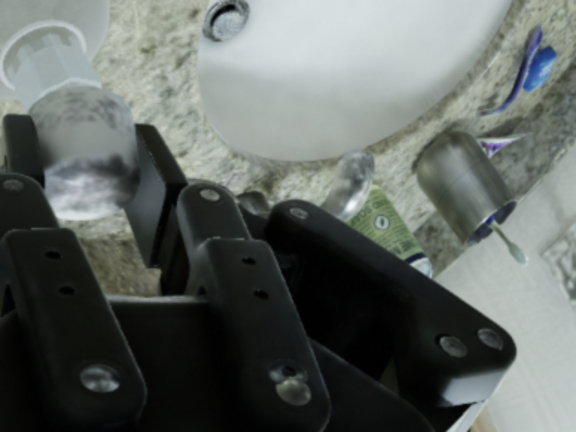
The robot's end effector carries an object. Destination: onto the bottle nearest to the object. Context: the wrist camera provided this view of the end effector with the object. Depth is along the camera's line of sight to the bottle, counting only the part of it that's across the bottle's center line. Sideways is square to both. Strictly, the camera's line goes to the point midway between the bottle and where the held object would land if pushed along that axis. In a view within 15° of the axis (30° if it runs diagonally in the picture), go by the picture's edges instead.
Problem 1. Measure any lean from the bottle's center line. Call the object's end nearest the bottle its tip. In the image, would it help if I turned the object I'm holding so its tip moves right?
No
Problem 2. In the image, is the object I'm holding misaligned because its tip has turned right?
Yes
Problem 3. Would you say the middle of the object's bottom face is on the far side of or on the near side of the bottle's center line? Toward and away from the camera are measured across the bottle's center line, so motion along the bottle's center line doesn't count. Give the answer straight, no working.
near side
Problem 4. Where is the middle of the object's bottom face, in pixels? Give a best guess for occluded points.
(78, 122)
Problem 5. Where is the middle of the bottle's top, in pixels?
(67, 109)
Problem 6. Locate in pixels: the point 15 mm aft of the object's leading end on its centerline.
(82, 170)
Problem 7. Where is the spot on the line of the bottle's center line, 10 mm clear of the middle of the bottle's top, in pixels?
(80, 135)
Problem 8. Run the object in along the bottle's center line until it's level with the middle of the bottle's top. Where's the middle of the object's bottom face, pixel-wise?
(68, 101)
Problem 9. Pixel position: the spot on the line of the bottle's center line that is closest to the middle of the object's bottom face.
(78, 130)
